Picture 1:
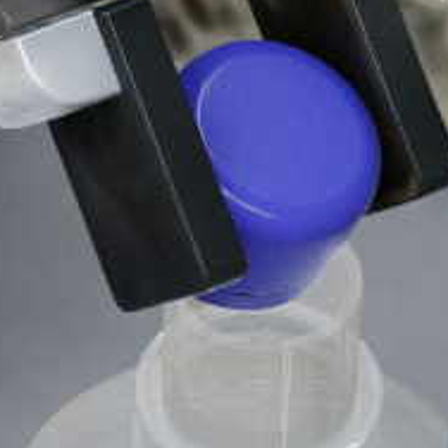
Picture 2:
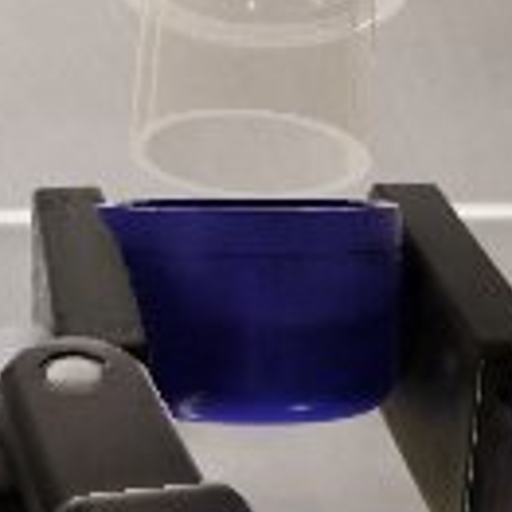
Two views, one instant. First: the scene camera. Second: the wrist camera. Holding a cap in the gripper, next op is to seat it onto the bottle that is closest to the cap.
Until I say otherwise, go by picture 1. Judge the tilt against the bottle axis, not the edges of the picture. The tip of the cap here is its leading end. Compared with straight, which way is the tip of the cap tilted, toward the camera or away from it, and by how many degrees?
Away from the camera, 12°
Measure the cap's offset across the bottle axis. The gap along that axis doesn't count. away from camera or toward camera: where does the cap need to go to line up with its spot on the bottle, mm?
toward camera, 4.7 mm
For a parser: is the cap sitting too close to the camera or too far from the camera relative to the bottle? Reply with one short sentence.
It is too far from the camera.
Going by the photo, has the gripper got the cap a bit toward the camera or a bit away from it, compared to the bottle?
A bit away from the camera, 4.7 mm.
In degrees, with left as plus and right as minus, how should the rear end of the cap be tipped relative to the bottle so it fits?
+20°
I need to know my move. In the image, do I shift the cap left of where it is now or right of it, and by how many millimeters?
Right of it, 5.2 mm
